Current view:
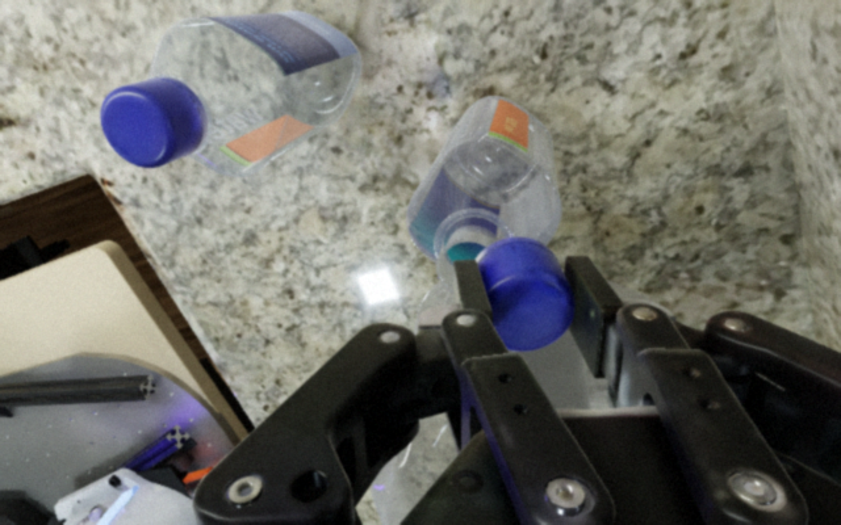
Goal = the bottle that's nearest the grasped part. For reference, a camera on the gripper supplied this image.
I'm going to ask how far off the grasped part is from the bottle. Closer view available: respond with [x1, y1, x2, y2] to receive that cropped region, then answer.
[390, 90, 670, 370]
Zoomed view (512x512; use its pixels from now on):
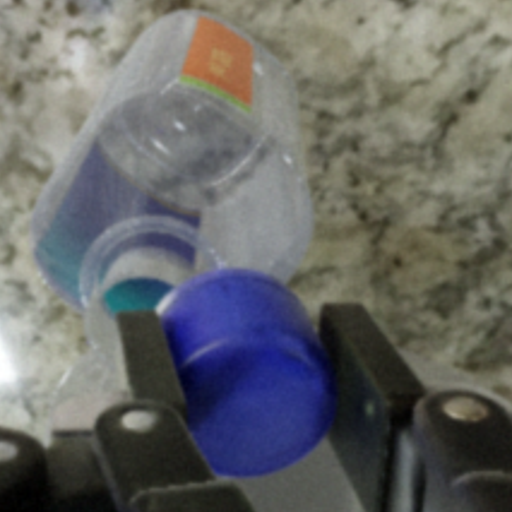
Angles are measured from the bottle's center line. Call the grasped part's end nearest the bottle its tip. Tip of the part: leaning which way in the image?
Left
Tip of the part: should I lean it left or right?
Right.
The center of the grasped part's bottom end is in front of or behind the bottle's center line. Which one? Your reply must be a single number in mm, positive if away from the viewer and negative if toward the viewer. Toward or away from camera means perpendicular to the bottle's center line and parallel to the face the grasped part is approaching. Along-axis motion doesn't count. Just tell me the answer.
-6.8
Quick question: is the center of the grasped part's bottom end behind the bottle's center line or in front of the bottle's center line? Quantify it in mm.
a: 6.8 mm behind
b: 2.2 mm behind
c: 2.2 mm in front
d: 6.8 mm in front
d
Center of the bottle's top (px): [144, 325]
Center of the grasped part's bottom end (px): [226, 342]
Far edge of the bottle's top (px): [137, 379]
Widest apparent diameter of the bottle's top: 125 px
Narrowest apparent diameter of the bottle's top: 109 px
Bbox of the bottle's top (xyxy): [83, 269, 207, 379]
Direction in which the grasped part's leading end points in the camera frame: [-0.02, -0.47, 0.88]
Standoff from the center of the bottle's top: 14.6 mm
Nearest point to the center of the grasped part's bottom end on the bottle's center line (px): [136, 361]
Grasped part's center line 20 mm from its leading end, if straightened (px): [222, 399]
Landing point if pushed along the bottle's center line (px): [228, 307]
